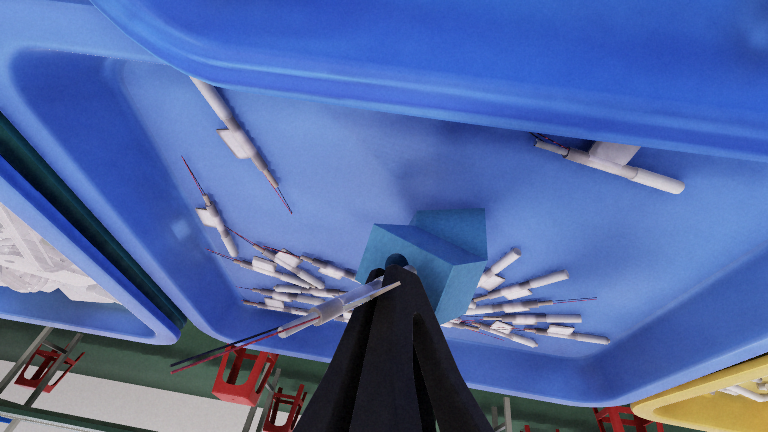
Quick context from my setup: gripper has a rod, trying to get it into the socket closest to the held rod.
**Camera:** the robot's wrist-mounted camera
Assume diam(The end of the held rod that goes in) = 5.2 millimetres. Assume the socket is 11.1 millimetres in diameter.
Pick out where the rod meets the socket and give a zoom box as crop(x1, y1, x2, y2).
crop(340, 190, 460, 310)
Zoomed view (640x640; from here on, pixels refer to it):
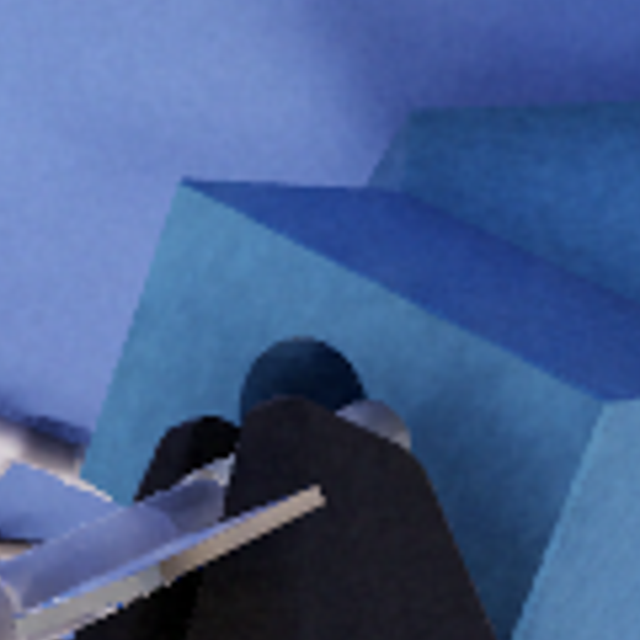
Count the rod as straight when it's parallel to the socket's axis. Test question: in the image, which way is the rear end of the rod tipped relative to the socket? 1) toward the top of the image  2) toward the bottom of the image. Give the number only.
2
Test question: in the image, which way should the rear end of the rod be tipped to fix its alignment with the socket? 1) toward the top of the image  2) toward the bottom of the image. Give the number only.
1
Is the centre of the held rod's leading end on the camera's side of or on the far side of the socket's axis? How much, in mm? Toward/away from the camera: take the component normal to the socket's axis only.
7.8 mm to the camera's side
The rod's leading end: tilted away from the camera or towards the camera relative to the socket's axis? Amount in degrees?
3° away
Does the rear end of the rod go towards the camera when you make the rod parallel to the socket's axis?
no
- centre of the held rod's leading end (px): (376, 438)
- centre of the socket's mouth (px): (302, 416)
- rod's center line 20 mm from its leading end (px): (212, 513)
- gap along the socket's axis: 3.3 mm
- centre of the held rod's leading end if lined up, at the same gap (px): (275, 420)
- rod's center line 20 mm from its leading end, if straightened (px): (191, 466)
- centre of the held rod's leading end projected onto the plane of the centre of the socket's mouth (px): (401, 434)
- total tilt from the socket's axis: 8°
